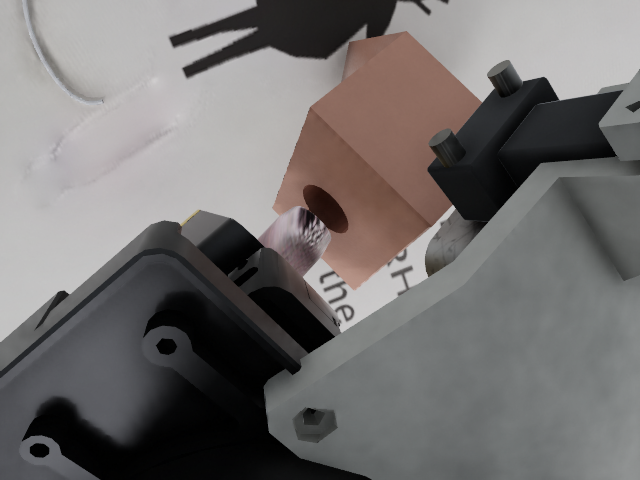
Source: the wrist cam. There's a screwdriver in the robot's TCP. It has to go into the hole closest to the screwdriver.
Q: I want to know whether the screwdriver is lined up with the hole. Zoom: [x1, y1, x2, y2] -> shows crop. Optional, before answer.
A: [260, 150, 370, 260]
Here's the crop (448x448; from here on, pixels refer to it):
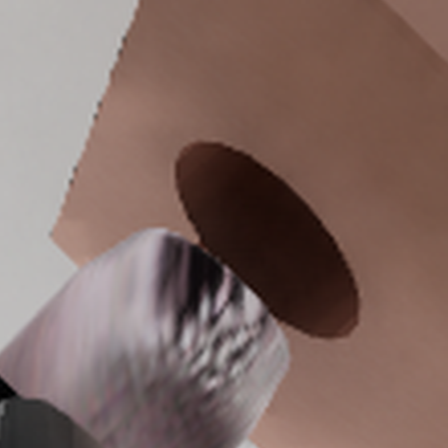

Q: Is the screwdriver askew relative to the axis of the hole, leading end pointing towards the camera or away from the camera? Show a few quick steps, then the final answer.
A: If it were straight, the screwdriver would be seen about 66° from end-on
It's seen about 76° from end-on
Its back end leans 76 - 66 = 10° away from the camera, so its leading end points towards the camera
Answer: Towards
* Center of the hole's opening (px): x=265, y=242
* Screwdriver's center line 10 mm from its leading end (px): x=146, y=372
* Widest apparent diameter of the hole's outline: 250 px
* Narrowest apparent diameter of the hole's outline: 107 px
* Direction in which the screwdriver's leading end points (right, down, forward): [0.66, -0.72, 0.22]
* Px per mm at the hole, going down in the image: 12.2
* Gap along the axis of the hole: 5.0 mm
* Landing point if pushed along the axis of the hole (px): x=270, y=246
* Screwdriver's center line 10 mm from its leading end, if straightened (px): x=143, y=361
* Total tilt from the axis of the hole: 11°
